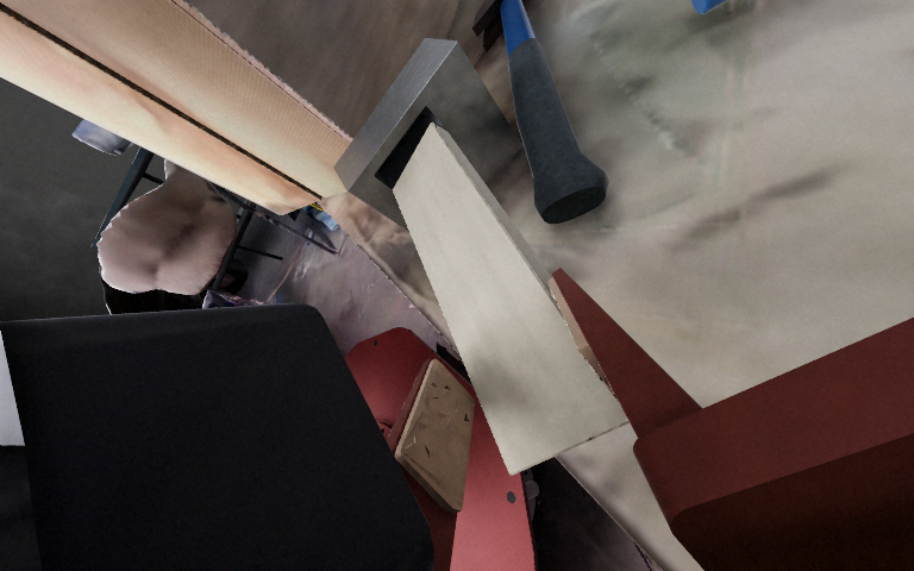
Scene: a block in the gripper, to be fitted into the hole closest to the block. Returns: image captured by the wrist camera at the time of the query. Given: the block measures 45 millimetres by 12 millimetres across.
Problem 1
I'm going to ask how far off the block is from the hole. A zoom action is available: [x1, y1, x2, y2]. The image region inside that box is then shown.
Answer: [290, 0, 700, 410]
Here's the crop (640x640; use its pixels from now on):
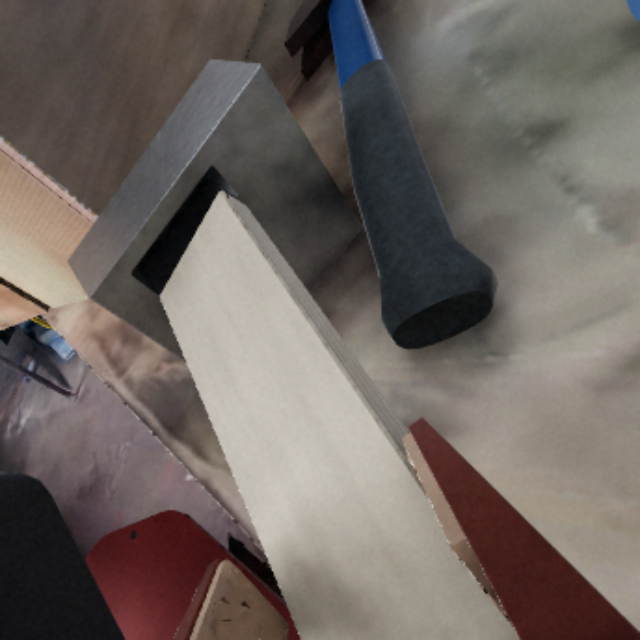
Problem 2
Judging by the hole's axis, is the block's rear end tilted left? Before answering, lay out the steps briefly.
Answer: Leading end at (200, 253)
50 mm back along its center line: (247, 339)
If it were straight, that would be at (264, 306)
The difference has a component of 16.0 px left
At about 3.01 px/mm, that's 16.0 / 3.01 = 5.3 mm
Its rear end leans asin(5.3 / 50) = 6° that way, so its leading end points right
Answer: Yes
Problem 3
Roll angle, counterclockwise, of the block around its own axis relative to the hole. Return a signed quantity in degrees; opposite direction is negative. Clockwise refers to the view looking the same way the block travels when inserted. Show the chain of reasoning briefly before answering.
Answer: Across its leading end, its midline runs from (171, 301) to (233, 197)
Matched to the hole, that would run from (159, 295) to (245, 207)
So it's rolled about 15° counterclockwise
Answer: +15
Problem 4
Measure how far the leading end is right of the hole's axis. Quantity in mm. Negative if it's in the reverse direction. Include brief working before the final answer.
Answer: Leading end at (200, 253), hole at (184, 234)
Gap along the axis ≈ 9.5 mm
Pushed straight in, it lands at (191, 245)
Its miss has a component of 5.2 px right
Scale that way ≈ 2.51 px/mm
Offset = 5.2 / 2.51 = 2.1 mm
Answer: +2.1
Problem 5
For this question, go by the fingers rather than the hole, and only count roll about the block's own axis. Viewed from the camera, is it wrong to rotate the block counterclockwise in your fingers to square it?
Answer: Yes
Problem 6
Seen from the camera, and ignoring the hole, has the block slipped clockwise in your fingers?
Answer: No
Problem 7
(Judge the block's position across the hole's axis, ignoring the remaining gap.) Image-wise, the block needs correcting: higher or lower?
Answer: Higher
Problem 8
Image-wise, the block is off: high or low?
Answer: Low
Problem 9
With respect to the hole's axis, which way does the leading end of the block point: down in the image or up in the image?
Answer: Up
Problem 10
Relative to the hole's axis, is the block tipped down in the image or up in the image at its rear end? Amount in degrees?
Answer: 12° down
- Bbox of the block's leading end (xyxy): [158, 188, 246, 306]
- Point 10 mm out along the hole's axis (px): (194, 242)
